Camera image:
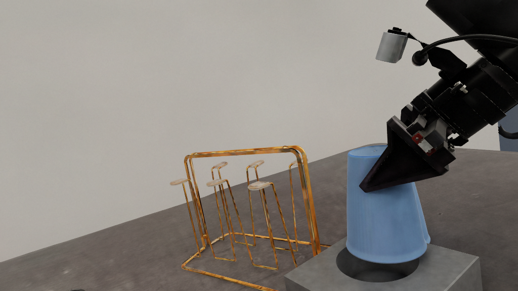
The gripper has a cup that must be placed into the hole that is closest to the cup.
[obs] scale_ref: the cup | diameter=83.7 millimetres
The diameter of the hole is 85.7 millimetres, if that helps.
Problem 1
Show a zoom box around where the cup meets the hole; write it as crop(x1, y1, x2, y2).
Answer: crop(290, 81, 500, 291)
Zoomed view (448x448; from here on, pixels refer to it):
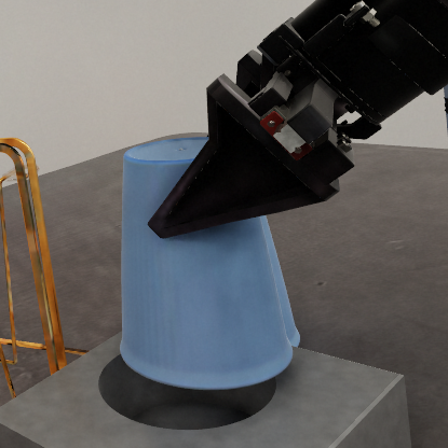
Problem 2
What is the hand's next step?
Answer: Swing the cup's rear end 2° left, pivoting on its lower end. Shift the cup 11.7 mm left and 12.2 mm to the near side. Then push it straight in.
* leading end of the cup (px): (202, 348)
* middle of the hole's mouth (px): (183, 379)
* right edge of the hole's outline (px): (274, 376)
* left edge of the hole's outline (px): (98, 381)
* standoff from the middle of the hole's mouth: 10.0 mm
